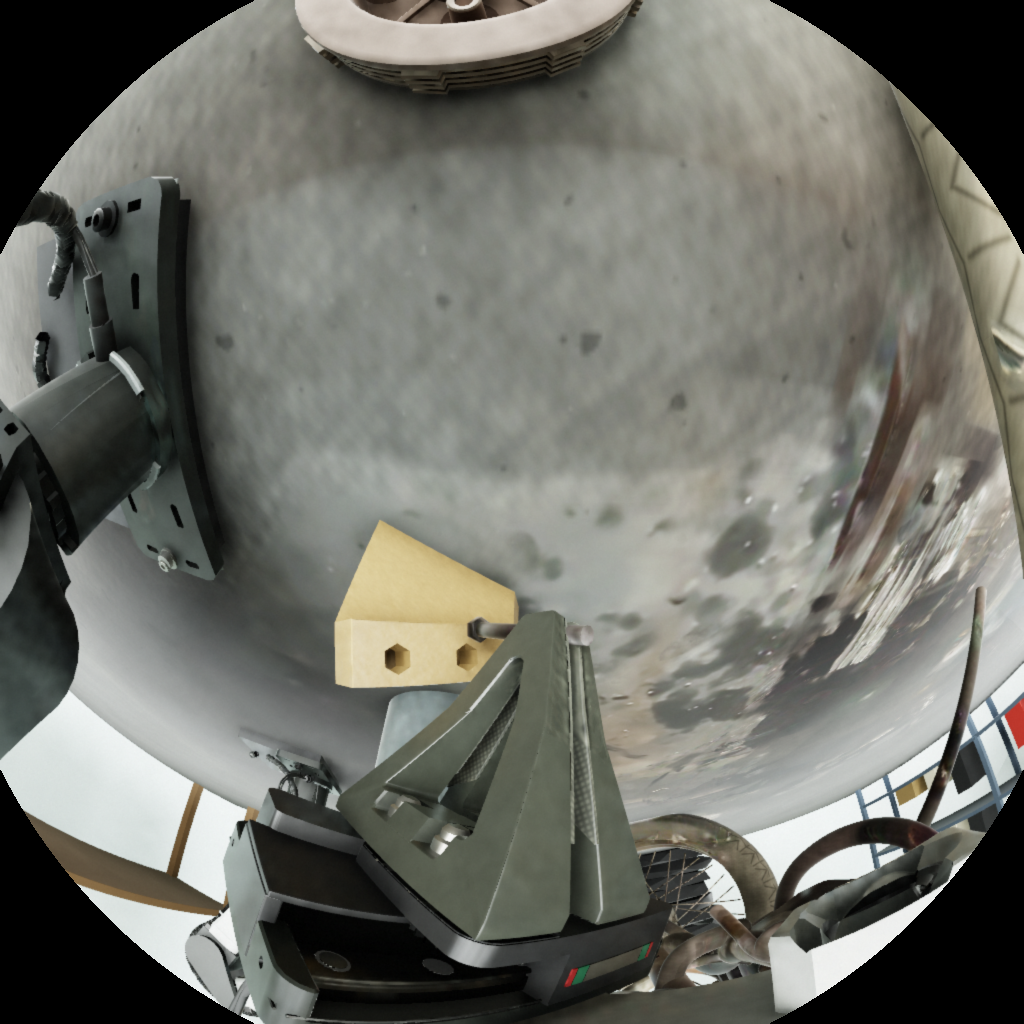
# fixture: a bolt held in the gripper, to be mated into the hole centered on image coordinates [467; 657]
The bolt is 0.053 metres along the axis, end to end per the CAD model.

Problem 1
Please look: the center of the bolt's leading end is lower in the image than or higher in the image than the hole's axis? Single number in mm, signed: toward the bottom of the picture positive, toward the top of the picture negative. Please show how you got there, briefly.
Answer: Leading end at [475, 629], hole at [467, 657]
Gap along the axis ≈ 4.4 mm
Pushed straight in, it lands at [468, 630]
Its miss has a component of 26.9 px toward the top of the picture
Scale that way ≈ 2.69 px/mm
Offset = 26.9 / 2.69 = 10.0 mm
So: -10.0

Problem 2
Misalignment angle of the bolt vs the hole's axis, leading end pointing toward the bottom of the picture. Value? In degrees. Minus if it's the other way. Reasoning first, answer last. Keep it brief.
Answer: Leading end at [475, 629]
50 mm back along its center line: [578, 635]
If it were straight, that would be at [586, 611]
The difference has a component of 22.3 px toward the bottom of the picture
At about 3.7 px/mm, that's 22.3 / 3.7 = 6.0 mm
Its rear end leans asin(6.0 / 50) = 7° that way, so its leading end points toward the top of the picture
So: -7

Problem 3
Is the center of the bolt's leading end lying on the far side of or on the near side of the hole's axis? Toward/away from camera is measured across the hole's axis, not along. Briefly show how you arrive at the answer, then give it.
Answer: Leading end at [475, 629], hole at [467, 657]
Gap along the axis ≈ 4.4 mm
Pushed straight in, it lands at [468, 630]
Its miss has a component of 4.0 px to the far side
Scale that way ≈ 2.22 px/mm
Offset = 4.0 / 2.22 = 1.8 mm
So: Far side

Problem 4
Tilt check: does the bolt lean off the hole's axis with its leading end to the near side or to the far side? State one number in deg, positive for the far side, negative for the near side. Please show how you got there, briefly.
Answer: If it were straight, the bolt would be seen about 37° from end-on
It's seen about 33° from end-on
Its rear end leans 37 - 33 = 4° to the near side, so its leading end points to the far side
So: 4

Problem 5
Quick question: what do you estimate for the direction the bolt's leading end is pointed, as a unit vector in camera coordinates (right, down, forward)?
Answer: [-0.61, 0.20, 0.77]

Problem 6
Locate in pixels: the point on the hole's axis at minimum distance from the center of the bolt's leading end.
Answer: [474, 657]
